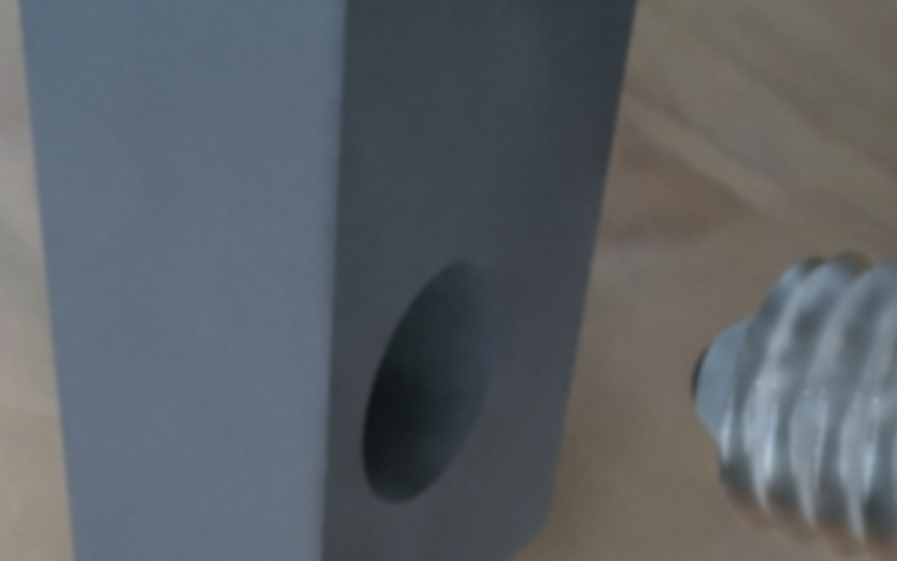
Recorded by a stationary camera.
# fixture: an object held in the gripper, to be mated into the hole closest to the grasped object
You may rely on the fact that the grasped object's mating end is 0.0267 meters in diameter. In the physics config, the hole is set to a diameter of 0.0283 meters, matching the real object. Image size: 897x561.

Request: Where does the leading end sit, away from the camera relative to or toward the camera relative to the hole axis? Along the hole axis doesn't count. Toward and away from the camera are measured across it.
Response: away

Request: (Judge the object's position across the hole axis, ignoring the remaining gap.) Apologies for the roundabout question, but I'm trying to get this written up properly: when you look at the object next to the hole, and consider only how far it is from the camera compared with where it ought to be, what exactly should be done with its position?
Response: Move it closer to the camera

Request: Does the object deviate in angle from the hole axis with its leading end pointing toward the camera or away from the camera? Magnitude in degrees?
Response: away, 10 degrees

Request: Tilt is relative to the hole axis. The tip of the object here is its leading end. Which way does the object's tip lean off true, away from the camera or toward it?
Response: Away

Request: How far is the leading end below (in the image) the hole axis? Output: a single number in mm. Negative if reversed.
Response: -9.4

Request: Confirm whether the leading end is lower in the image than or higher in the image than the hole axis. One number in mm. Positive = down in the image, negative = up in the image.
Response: -9.4

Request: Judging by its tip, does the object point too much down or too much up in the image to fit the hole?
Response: down

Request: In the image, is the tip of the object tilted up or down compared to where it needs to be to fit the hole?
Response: down
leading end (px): (705, 374)
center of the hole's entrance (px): (436, 384)
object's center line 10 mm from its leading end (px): (818, 396)
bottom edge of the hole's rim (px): (393, 504)
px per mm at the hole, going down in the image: 9.1
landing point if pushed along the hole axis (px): (481, 309)
